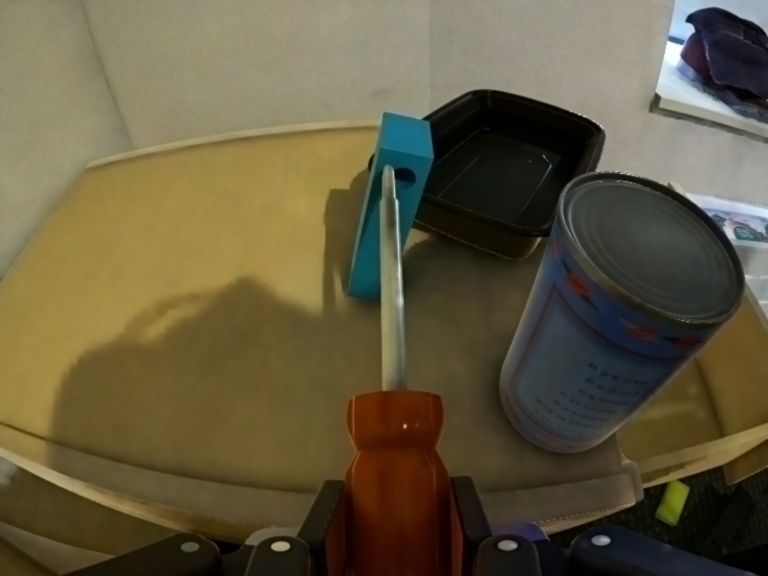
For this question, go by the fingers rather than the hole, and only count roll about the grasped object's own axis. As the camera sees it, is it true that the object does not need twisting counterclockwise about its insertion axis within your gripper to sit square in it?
No
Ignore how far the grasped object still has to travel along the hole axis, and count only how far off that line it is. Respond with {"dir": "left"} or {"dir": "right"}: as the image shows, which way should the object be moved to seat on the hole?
{"dir": "right"}
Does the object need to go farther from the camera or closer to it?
Farther from the camera, by 9.3 mm.
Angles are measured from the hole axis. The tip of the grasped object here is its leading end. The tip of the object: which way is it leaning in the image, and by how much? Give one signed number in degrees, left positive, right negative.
3°
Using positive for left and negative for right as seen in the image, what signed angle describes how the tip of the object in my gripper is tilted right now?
3°
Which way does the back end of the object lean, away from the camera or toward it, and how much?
Away from the camera, 12 degrees.
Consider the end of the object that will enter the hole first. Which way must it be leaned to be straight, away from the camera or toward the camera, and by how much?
Away from the camera, 12°
